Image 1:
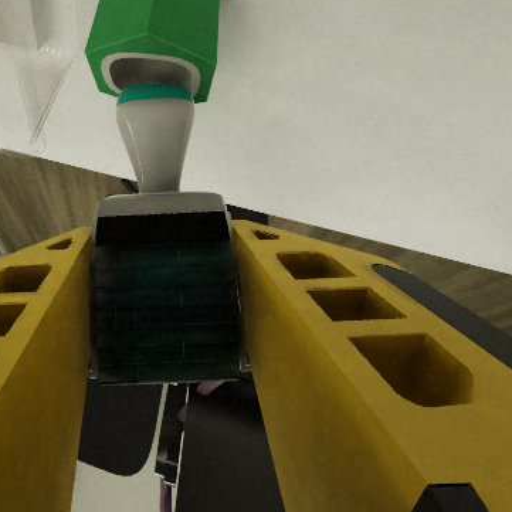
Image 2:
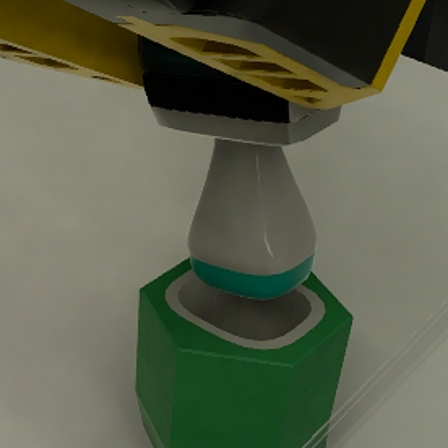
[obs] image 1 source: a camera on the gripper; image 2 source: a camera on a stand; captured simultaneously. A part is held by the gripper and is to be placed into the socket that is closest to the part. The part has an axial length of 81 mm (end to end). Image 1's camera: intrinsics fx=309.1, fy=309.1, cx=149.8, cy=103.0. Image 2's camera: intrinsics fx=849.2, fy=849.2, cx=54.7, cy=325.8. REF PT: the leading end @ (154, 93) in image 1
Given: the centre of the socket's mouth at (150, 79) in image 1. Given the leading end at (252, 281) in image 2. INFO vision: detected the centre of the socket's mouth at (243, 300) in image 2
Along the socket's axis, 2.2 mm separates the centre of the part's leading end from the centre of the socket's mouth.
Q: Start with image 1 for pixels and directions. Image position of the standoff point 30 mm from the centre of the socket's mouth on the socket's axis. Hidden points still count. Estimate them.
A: (137, 161)
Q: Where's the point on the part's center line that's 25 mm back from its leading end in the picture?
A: (157, 159)
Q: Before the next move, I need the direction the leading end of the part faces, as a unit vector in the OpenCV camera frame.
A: [-0.04, -0.88, 0.48]
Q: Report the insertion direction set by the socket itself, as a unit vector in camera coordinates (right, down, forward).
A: [0.13, -0.88, 0.46]
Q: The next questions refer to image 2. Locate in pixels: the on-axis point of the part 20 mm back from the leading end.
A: (248, 202)
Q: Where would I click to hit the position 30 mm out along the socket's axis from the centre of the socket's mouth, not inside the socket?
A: (259, 185)
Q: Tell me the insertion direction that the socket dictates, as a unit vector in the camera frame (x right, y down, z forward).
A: [0.03, 0.80, 0.60]
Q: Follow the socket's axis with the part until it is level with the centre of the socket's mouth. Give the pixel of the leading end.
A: (251, 289)
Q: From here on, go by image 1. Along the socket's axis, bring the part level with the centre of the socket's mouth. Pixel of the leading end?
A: (155, 87)
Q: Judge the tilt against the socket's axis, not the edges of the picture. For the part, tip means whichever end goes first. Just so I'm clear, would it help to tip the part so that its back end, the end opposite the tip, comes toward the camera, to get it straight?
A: No
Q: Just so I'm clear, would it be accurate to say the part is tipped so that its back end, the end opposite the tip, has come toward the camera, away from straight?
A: Yes
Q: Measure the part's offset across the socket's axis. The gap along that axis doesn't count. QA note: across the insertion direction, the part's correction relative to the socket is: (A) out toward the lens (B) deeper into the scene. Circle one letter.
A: A
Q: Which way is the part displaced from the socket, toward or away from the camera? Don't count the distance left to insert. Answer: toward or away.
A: away
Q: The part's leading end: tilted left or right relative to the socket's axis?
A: left
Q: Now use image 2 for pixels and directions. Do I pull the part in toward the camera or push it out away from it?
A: Pull it in toward the camera, 5 mm.
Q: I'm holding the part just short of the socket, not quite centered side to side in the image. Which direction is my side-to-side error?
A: Rightward.
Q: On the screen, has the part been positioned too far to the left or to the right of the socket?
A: It has been positioned too far to the right.
